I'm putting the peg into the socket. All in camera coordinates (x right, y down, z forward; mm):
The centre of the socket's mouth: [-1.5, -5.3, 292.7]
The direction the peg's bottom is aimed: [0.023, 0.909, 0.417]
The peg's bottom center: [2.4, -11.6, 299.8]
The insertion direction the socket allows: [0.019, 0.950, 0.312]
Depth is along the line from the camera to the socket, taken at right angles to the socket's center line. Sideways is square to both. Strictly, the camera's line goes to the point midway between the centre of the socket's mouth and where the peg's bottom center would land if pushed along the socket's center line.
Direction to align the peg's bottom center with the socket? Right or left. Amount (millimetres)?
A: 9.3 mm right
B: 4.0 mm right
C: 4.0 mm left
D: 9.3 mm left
C
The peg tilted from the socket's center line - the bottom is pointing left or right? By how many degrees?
0°
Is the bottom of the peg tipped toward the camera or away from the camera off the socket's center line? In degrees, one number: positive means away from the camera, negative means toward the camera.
6
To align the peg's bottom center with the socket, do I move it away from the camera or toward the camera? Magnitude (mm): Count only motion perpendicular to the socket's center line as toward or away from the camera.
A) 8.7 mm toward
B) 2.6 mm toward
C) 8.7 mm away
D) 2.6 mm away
A
